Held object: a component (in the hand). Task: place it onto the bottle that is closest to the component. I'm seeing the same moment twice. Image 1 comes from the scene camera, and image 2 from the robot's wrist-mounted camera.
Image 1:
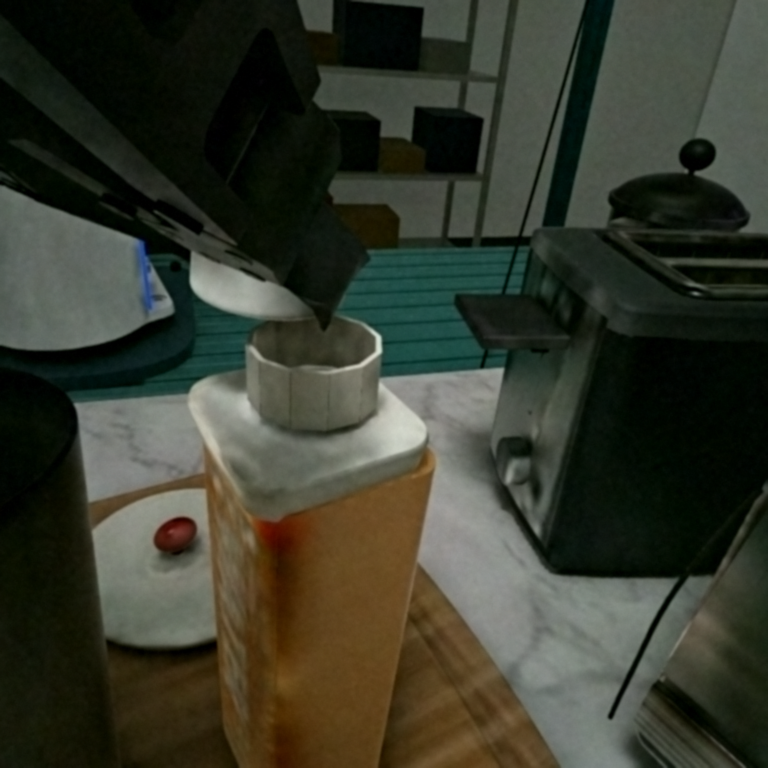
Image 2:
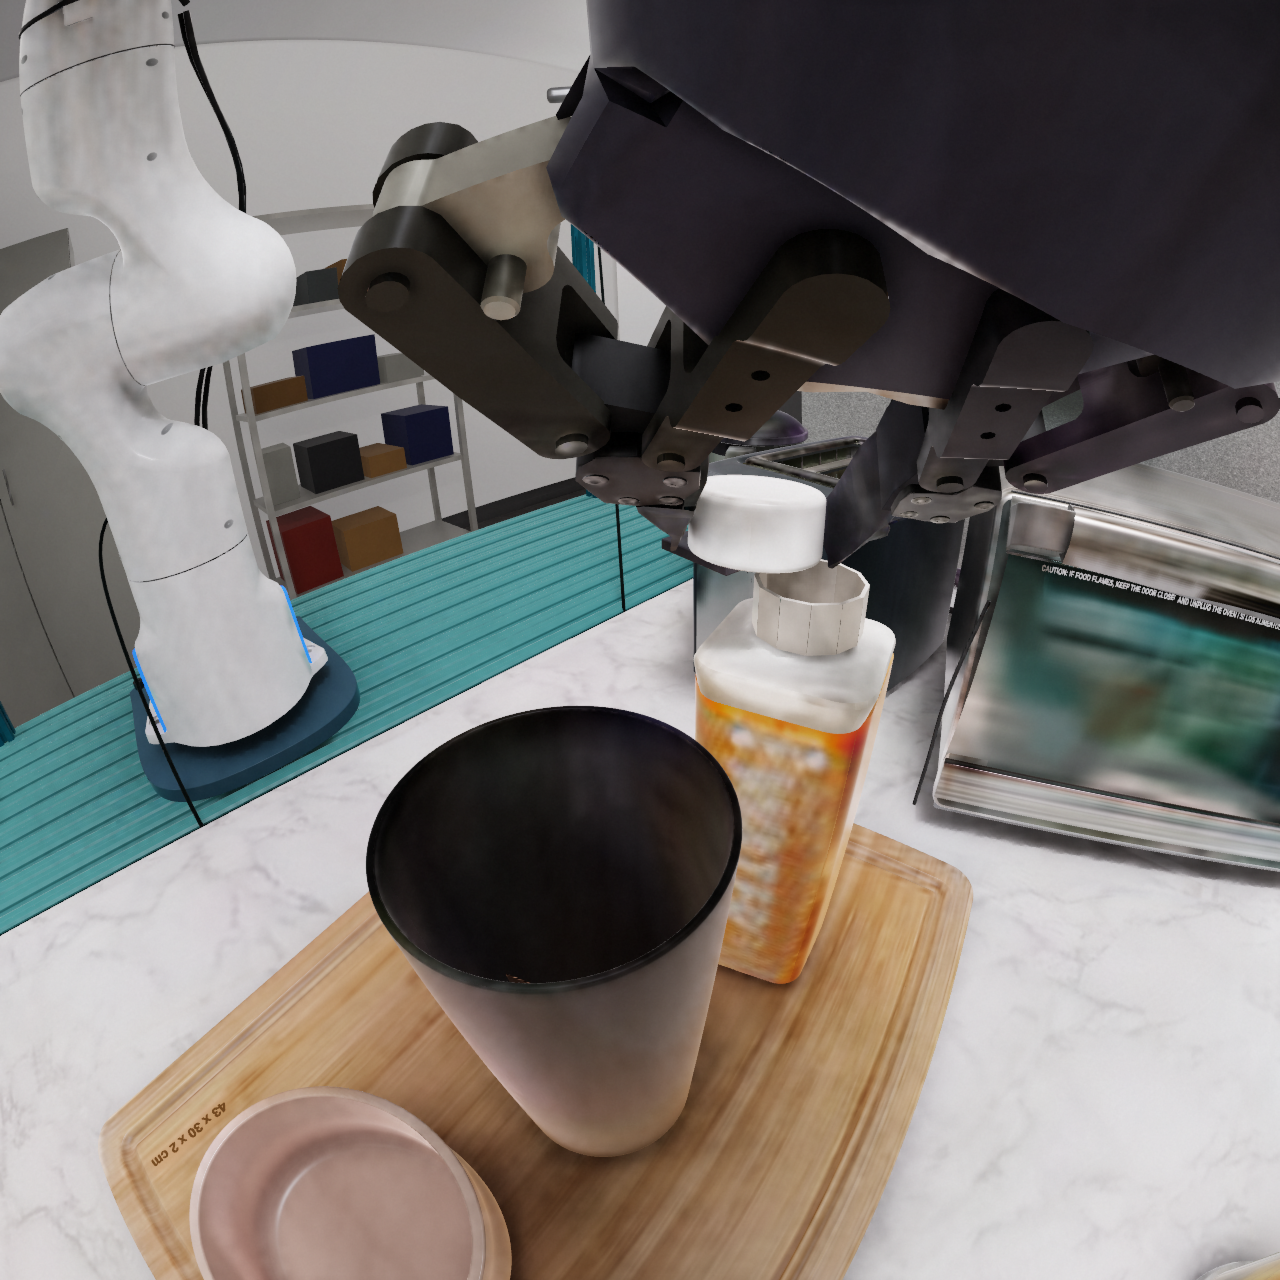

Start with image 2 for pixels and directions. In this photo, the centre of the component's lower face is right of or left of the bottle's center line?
left

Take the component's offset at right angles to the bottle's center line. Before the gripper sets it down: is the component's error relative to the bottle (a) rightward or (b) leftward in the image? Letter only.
b

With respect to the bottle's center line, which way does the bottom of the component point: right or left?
left

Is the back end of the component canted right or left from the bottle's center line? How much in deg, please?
right, 3 deg

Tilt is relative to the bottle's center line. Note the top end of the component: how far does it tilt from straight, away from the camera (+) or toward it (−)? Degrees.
5°
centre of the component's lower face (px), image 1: (269, 291)
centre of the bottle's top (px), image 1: (315, 340)
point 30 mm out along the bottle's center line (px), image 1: (317, 231)
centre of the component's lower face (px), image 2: (754, 551)
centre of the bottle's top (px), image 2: (812, 579)
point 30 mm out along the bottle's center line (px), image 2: (819, 488)
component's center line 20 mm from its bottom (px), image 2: (760, 489)
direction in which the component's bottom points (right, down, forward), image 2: [-0.03, 0.90, 0.44]
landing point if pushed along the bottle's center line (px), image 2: (753, 575)
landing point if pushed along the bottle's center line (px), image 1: (269, 317)

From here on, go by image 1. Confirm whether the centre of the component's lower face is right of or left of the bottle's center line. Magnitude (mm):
left, 12.6 mm

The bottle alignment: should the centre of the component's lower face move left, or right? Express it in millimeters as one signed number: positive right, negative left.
12.6
